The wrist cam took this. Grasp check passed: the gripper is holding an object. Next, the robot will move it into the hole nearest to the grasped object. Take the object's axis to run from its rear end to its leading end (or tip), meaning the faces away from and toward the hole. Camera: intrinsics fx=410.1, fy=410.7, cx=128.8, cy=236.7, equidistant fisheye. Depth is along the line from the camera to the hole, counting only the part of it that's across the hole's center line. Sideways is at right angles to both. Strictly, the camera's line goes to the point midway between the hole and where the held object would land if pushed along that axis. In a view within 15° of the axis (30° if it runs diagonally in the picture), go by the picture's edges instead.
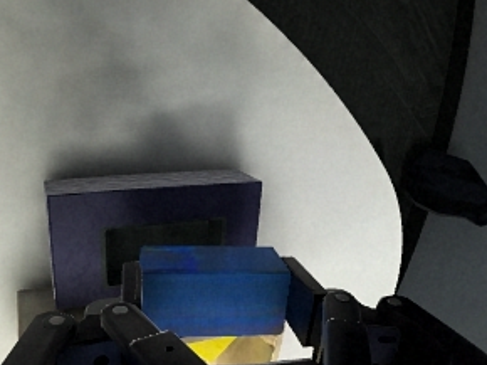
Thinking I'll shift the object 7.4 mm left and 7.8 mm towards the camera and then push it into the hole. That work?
No. Swing the object's rear end 12° right and 13° away from the camera, pivoting on its leading end. Then make that move, and slide it straight in.

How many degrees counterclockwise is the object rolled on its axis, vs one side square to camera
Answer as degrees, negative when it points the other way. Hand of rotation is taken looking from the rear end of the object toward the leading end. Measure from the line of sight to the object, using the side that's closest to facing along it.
-17
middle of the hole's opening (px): (165, 252)
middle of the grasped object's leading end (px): (207, 276)
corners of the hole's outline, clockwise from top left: (104, 229), (223, 219), (218, 272), (106, 286)
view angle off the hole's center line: 30°
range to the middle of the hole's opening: 20.2 cm
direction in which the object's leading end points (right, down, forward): [0.06, -0.34, 0.94]
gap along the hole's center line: 26.5 mm
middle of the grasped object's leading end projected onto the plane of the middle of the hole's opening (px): (186, 252)
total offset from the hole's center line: 10.8 mm
